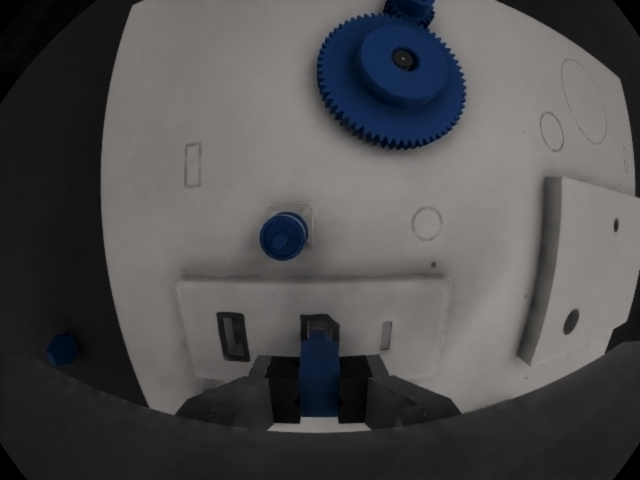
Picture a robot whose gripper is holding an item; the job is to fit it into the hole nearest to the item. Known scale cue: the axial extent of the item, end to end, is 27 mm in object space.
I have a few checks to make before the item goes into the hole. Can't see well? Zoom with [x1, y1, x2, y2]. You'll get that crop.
[250, 280, 390, 420]
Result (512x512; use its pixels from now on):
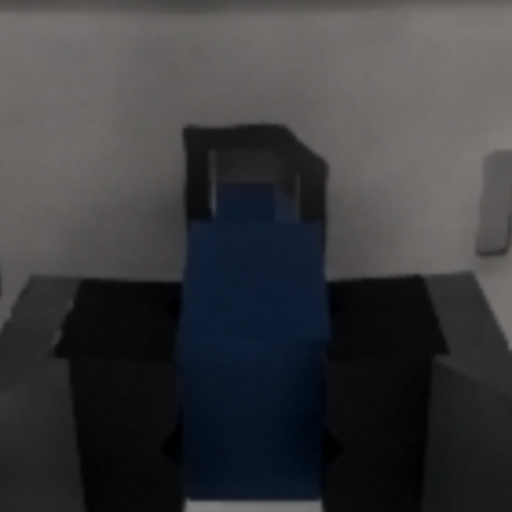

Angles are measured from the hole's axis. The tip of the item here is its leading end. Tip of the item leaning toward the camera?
Yes

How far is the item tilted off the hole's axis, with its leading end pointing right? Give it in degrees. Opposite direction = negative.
0

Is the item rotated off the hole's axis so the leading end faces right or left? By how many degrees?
0°

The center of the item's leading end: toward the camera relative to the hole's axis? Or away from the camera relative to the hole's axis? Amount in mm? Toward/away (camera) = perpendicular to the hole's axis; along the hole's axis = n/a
0 mm

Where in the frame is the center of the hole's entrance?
(255, 220)

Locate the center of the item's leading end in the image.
(254, 247)

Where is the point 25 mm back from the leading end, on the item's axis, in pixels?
(253, 413)

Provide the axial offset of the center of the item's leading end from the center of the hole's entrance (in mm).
6 mm

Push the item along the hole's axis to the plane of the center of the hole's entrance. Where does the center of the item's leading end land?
(253, 221)

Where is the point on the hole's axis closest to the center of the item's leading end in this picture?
(256, 246)

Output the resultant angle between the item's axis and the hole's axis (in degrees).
4°
